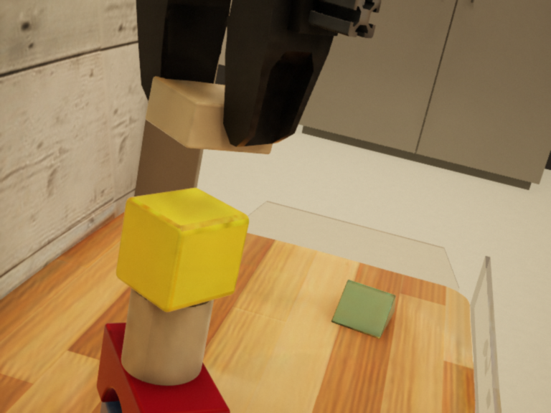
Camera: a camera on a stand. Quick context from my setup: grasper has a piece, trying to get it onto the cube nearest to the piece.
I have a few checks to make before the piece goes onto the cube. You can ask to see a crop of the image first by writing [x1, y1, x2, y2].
[100, 60, 310, 270]
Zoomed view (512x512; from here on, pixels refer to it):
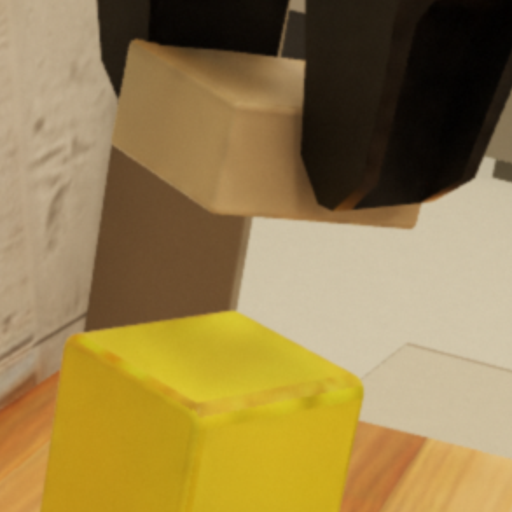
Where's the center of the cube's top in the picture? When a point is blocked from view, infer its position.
x=219, y=352
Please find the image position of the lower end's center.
x=260, y=187
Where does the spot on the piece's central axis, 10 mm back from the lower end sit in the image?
x=277, y=111
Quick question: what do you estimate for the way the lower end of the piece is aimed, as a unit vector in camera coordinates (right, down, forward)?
[-0.23, 0.93, 0.28]
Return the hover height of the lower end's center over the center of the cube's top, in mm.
24.0 mm
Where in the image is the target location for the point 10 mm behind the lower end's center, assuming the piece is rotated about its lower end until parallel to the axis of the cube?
x=274, y=111
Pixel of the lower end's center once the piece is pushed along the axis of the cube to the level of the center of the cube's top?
x=230, y=360
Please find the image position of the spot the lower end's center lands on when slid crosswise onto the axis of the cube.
x=249, y=180
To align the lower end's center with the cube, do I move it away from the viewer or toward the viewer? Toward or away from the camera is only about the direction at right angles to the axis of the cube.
Away
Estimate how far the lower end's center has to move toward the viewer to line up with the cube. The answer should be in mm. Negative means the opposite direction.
-2.2
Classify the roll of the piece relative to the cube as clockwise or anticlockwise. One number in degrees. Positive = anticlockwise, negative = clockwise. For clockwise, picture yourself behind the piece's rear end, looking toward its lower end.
-13
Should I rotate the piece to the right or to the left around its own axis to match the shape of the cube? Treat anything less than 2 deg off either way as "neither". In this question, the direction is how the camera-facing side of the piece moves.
Right
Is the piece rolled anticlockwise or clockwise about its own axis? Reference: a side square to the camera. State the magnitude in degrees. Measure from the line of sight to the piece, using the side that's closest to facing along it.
Anticlockwise, 31 deg
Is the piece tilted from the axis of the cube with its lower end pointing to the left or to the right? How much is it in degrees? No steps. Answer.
Left, 2 deg
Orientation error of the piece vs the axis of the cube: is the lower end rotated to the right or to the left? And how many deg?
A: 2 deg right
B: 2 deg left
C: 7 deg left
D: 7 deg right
B
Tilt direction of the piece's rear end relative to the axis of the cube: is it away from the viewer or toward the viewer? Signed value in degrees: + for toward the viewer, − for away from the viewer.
-3
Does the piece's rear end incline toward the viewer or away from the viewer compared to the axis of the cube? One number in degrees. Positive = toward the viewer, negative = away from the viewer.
-3
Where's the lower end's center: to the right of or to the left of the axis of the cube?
Right
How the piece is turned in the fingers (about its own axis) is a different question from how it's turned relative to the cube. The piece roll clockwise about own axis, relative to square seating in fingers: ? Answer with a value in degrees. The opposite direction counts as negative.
11
